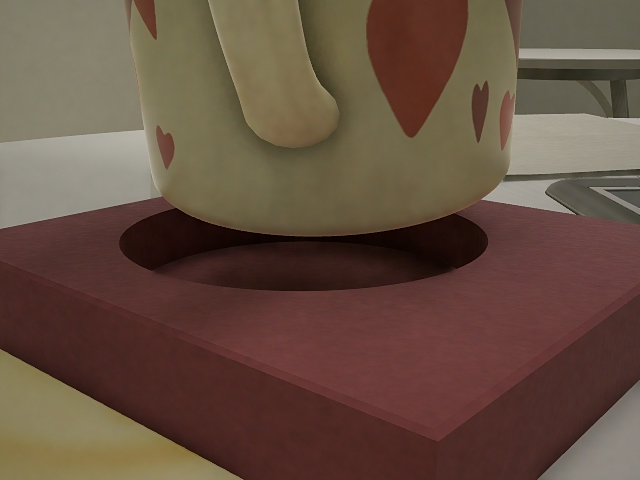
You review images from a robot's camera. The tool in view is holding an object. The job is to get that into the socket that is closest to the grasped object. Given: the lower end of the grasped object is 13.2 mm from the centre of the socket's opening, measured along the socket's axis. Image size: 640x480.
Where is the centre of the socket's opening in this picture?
(304, 231)
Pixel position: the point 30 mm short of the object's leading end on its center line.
(324, 35)
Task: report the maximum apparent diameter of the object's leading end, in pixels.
347 px
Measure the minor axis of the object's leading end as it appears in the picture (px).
121 px
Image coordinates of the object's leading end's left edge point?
(161, 175)
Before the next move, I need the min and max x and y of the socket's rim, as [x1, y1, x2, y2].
[119, 193, 488, 291]
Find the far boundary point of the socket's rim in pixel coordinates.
(306, 193)
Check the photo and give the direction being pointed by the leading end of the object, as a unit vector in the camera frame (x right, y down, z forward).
[0.05, 0.90, 0.43]
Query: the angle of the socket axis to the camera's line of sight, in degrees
75 deg
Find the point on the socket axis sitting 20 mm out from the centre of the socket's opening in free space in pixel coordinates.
(303, 143)
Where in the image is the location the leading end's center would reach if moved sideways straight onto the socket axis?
(304, 173)
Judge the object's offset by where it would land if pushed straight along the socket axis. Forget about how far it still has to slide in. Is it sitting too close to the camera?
No
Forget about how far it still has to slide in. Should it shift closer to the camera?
Yes
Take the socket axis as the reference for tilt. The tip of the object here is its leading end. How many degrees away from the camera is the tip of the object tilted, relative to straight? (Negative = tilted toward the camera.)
10°
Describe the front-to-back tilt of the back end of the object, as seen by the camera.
Leaning toward the camera
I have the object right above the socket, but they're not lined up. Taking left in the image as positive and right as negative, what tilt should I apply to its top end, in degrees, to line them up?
-3°
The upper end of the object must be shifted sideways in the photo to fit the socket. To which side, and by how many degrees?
Right, 3°
